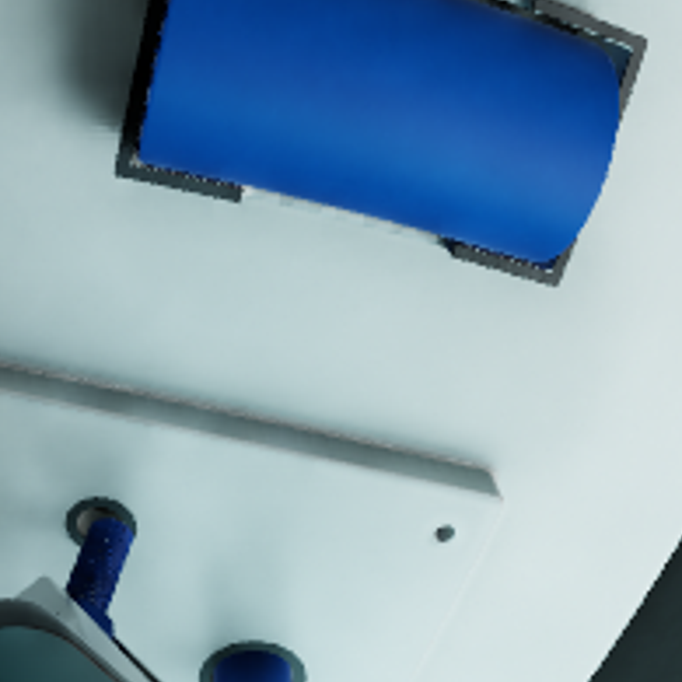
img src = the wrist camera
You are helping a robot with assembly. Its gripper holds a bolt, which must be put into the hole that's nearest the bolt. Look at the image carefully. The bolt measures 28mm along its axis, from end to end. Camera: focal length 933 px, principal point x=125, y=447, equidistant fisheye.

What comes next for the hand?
Swing the bolt's back end 9° right and 10° towards the camera, pivoting on its leading end. Shift the bolt 2.1 mm left and 1.1 mm away from the camera. Then guide it straight in.

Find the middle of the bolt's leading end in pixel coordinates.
x=111, y=533

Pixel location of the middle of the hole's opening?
x=100, y=526

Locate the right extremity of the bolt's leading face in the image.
x=133, y=539

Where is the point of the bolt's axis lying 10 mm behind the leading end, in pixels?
x=95, y=574

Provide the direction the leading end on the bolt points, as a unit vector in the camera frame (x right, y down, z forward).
[0.26, -0.65, 0.72]

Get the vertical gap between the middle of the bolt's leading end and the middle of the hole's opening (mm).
2.8

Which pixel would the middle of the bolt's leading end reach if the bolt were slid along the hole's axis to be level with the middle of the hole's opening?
x=112, y=523

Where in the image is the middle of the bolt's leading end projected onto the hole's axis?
x=99, y=536
